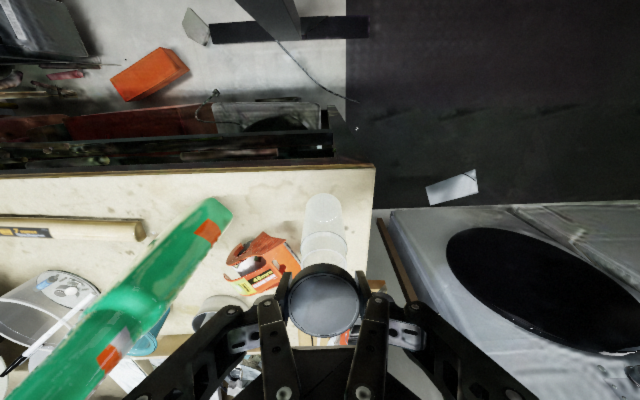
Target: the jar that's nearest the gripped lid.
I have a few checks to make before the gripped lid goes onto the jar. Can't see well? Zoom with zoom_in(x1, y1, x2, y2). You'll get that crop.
zoom_in(230, 200, 380, 350)
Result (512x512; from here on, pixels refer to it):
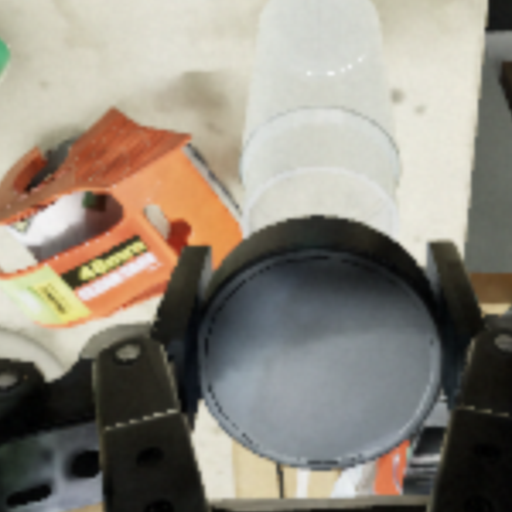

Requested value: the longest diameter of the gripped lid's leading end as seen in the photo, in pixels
238

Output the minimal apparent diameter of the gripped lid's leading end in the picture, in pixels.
214

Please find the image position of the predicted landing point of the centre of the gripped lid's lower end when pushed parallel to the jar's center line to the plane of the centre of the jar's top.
(319, 212)

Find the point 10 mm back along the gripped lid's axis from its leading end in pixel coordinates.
(319, 355)

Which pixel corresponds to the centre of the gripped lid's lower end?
(319, 325)

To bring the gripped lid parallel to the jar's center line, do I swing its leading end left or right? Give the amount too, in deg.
0°

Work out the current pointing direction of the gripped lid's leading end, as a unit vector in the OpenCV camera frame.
[0.02, -0.18, 0.98]

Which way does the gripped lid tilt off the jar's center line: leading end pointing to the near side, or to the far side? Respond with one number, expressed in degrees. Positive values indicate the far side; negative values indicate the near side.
18

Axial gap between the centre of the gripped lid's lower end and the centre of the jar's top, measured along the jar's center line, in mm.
33.2 mm

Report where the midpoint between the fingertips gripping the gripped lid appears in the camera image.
(318, 275)

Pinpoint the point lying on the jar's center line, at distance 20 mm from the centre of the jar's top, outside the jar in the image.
(320, 291)

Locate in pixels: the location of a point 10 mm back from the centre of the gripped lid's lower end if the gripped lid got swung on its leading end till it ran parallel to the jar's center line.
(319, 367)

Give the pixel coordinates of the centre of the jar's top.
(320, 227)

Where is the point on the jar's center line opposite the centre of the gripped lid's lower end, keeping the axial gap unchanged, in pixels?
(320, 341)

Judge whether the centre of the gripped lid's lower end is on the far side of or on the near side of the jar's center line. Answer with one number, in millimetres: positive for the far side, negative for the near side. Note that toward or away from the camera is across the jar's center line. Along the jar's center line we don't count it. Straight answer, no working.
-5.2

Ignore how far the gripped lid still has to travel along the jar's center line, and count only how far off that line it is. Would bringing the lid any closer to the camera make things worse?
Yes
